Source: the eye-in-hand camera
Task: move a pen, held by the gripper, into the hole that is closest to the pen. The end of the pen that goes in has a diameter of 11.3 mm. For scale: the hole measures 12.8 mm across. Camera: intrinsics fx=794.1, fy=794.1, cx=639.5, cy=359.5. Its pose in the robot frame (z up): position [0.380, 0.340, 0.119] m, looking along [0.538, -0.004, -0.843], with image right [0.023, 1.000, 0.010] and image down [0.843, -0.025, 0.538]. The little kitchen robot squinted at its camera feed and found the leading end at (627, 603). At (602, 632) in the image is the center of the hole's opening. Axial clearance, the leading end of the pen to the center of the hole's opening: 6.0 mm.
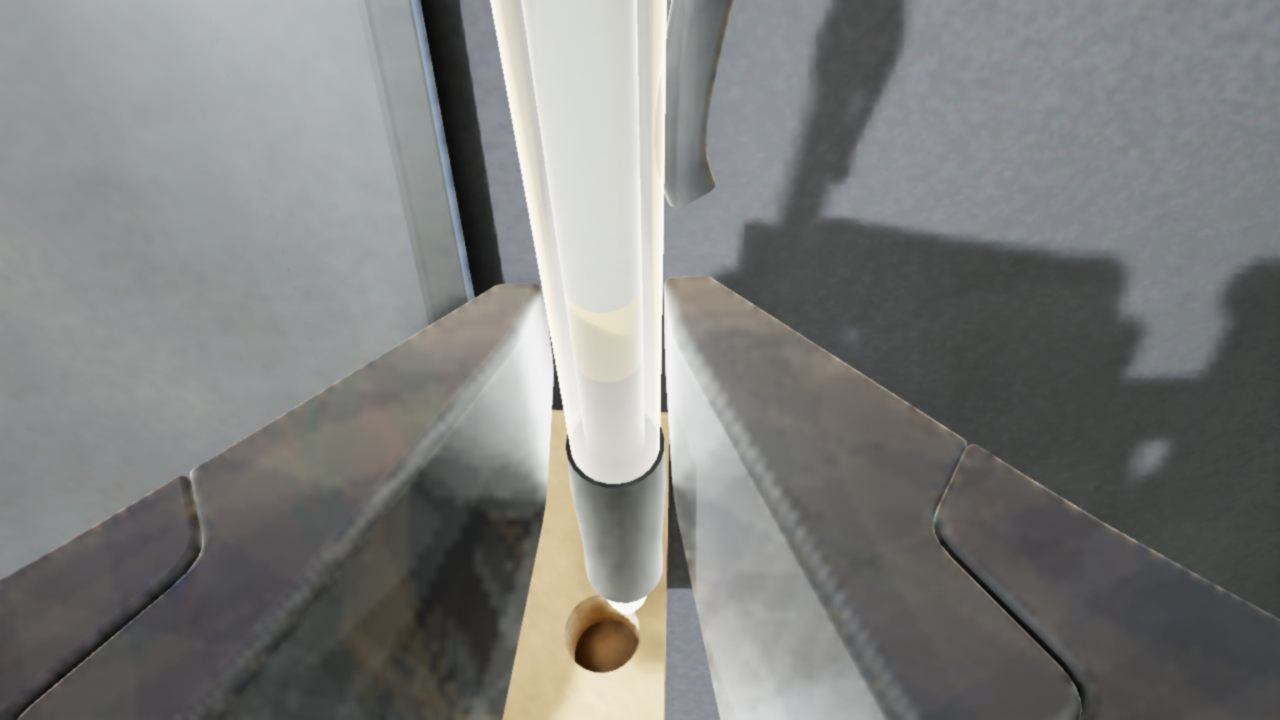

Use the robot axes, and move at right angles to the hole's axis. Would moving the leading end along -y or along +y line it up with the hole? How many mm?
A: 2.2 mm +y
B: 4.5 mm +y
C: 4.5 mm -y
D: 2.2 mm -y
C
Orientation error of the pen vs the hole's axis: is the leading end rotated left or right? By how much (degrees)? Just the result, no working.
0°
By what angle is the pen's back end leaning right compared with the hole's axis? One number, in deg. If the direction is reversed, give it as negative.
0
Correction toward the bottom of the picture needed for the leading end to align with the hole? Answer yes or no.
yes
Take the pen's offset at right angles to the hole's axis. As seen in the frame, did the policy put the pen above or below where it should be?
Above
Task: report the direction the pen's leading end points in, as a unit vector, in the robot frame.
[0.92, 0.00, -0.39]
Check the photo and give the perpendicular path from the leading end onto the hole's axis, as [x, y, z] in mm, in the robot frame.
[1.5, -4.5, 3.0]
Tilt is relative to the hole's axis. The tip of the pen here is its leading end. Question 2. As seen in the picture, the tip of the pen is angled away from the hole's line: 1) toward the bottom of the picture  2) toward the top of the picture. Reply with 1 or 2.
1
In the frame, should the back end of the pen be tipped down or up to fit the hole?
down
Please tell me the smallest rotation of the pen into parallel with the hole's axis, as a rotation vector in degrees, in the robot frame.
[0, 4, 0]
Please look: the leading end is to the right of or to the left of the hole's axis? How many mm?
4.5 mm right
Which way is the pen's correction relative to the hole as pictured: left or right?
Left
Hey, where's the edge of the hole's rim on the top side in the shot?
(603, 594)
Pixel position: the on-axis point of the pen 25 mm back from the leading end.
(622, 546)
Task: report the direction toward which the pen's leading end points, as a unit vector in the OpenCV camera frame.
[0.01, 0.57, 0.82]
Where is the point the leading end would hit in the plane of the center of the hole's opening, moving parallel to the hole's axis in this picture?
(628, 611)
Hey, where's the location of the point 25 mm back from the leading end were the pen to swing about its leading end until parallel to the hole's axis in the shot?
(622, 560)
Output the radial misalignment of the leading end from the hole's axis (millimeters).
5.7
